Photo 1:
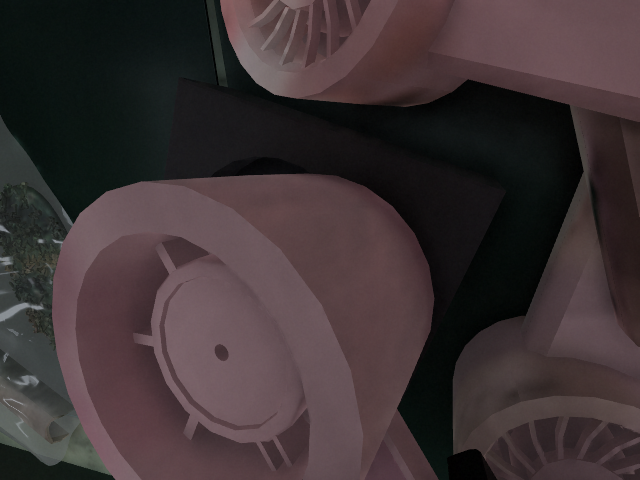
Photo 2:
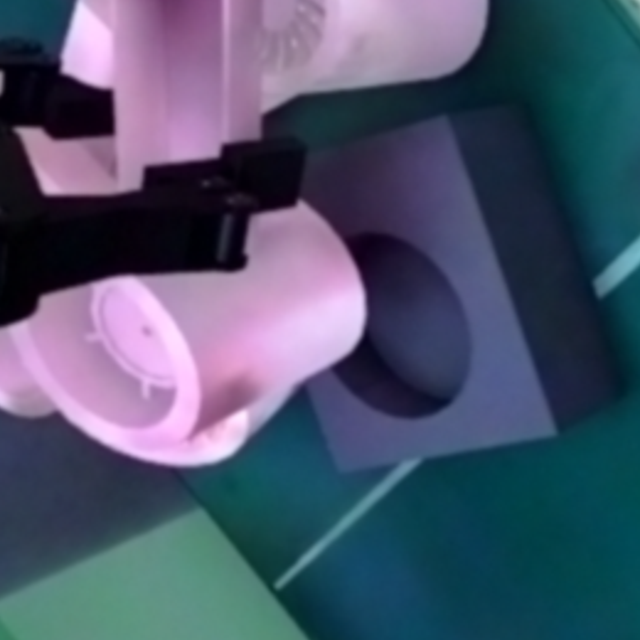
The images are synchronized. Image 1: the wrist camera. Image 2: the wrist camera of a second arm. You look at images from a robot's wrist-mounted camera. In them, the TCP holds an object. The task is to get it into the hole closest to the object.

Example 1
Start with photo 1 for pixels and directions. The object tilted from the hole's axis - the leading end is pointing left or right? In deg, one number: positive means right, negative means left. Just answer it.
7

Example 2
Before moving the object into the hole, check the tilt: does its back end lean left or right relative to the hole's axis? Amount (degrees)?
7 degrees left

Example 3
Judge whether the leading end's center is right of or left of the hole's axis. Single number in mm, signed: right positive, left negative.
26.1

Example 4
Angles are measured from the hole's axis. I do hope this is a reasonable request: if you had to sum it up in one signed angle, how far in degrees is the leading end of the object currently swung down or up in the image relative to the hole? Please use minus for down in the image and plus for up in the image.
-3°

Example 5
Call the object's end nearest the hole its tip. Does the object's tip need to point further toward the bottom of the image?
No
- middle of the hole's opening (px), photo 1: [265, 253]
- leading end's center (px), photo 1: [316, 289]
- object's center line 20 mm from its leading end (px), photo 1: [274, 317]
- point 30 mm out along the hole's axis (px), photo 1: [212, 285]
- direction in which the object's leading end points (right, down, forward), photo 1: [0.45, -0.19, 0.88]
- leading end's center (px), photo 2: [280, 276]
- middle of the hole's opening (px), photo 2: [389, 327]
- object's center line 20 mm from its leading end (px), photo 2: [211, 304]
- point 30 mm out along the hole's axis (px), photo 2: [296, 360]
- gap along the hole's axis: 21.0 mm
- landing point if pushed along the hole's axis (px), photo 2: [346, 257]
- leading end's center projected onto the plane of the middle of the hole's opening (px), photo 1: [340, 264]
